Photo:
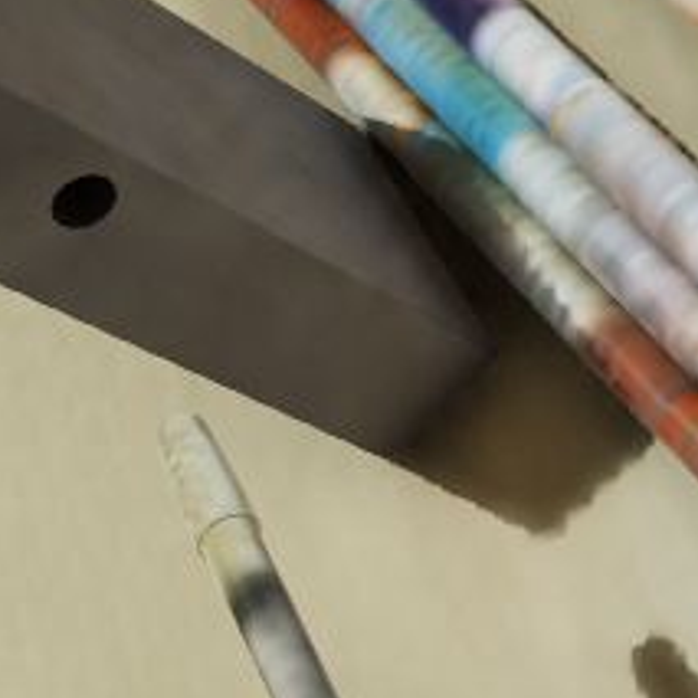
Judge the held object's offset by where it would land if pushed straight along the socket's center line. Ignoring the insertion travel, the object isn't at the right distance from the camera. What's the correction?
Bring it closer to the camera.
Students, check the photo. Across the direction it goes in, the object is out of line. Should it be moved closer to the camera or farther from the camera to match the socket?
Closer
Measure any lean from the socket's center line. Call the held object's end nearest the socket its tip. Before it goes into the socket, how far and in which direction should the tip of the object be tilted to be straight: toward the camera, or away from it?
3° toward the camera
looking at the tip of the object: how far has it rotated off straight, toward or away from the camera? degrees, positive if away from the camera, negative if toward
+3°
